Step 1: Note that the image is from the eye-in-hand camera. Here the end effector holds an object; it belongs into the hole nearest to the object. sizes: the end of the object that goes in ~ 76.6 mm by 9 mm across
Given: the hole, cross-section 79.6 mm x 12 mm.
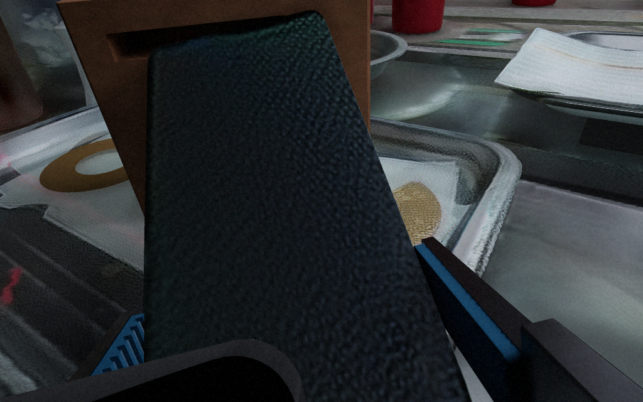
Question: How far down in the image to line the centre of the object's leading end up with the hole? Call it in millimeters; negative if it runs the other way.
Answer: 3
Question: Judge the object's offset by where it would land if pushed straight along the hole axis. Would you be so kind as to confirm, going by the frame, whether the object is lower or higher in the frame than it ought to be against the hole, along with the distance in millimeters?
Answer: Higher, 3 mm
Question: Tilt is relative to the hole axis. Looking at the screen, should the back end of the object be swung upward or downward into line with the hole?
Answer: upward
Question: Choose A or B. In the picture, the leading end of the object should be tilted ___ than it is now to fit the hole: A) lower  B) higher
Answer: A
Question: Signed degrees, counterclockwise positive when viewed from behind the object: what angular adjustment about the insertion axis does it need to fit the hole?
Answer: -7.5
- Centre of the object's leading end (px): (237, 35)
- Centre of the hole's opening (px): (200, 38)
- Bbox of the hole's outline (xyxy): [104, 14, 288, 62]
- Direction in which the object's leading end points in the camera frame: [-0.22, -0.85, 0.49]
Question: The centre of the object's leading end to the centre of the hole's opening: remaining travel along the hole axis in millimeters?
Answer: Hard to tell when looking along the axis: about 6 to 27 mm. A side view would help.
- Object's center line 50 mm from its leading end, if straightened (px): (237, 65)
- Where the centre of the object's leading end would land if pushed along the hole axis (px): (237, 31)
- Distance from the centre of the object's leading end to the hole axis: 17 mm
